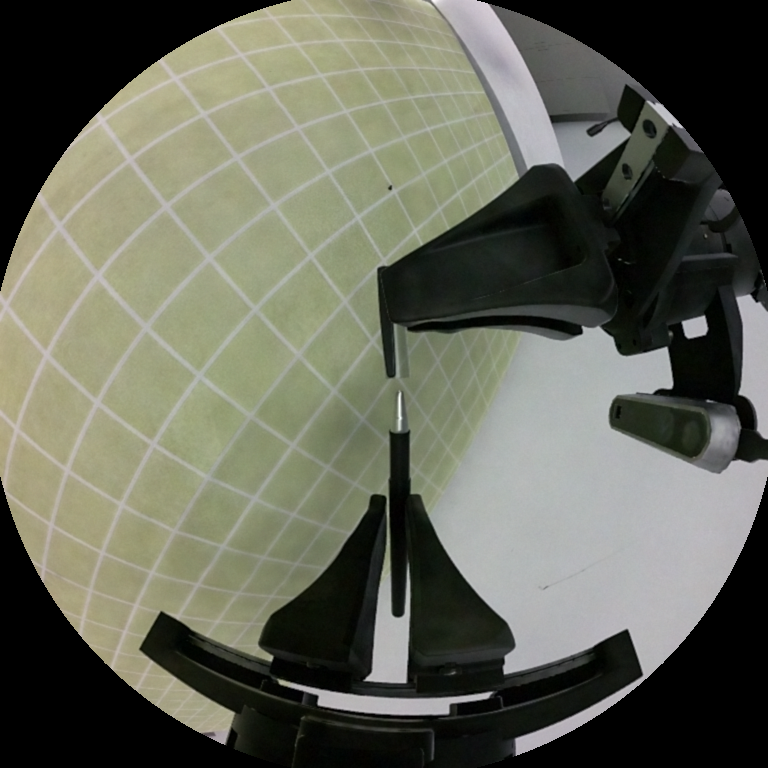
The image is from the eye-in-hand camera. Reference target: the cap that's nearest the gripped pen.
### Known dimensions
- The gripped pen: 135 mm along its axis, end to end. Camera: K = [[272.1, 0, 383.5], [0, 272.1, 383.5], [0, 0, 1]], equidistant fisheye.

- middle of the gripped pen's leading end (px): [399, 391]
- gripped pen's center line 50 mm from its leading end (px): [399, 505]
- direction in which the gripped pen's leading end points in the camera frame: [-0.02, -0.99, -0.14]
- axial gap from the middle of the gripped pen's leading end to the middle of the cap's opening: 4.8 mm
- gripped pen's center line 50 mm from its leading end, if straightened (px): [407, 514]
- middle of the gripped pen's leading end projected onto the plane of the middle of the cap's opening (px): [398, 378]
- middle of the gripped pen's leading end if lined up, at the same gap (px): [398, 391]
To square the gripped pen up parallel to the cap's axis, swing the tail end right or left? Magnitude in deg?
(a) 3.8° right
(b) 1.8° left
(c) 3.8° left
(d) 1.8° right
a
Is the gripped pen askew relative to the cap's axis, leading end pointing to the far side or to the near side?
near side
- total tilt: 9.4°
